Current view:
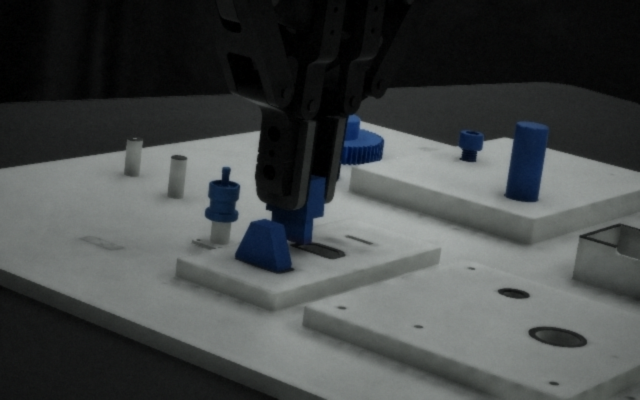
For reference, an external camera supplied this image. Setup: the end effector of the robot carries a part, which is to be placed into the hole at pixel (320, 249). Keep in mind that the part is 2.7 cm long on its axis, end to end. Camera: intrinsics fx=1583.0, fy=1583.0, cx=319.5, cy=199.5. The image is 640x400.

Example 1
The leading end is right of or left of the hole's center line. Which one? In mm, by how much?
11.9 mm left

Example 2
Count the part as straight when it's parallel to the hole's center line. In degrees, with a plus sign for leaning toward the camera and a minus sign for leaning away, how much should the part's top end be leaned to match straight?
+3°
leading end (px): (292, 239)
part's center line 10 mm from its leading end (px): (294, 215)
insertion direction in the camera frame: [-0.12, 0.96, 0.25]
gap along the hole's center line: 3.1 mm
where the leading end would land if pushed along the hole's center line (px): (291, 246)
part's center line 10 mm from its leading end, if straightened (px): (295, 216)
